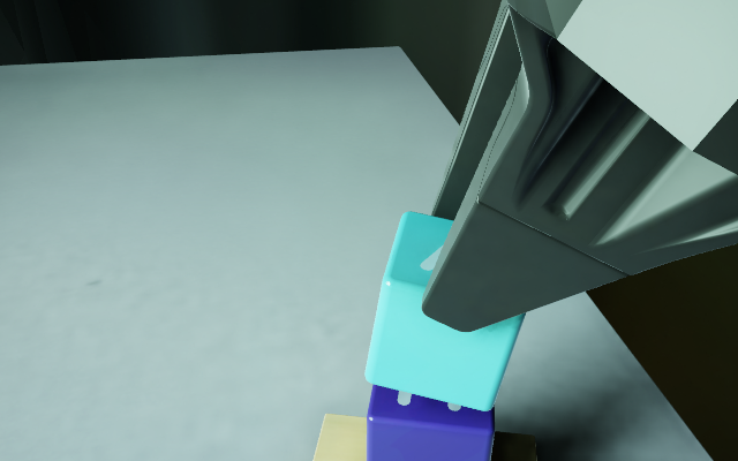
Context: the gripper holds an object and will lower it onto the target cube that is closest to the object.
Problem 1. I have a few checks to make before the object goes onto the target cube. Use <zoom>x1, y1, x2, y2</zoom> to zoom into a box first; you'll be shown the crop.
<zoom>300, 230, 530, 460</zoom>
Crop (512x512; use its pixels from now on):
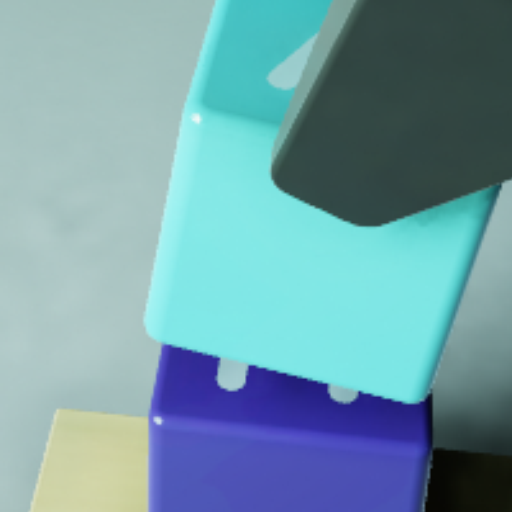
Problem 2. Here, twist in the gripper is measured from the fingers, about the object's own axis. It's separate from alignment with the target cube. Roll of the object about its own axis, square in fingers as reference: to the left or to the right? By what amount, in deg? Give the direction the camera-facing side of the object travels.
Left, 3°
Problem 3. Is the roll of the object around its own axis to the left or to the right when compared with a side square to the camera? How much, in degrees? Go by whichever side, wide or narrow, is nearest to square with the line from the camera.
Right, 4°
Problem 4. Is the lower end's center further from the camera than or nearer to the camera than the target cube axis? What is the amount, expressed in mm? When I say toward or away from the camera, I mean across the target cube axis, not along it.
Further, 0.4 mm
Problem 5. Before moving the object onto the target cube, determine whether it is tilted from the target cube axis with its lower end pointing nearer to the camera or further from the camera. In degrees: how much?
Further, 1°
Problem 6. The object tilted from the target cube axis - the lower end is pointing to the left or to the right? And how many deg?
Left, 8°
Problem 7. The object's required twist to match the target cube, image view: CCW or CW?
CCW
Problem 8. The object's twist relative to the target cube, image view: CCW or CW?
CW
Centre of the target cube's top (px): (297, 333)
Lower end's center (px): (298, 278)
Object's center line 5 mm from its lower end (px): (307, 244)
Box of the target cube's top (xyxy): [145, 233, 435, 452]
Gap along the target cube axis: 7.5 mm
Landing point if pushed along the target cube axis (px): (294, 330)
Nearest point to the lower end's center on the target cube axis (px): (301, 281)
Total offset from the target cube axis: 0.6 mm
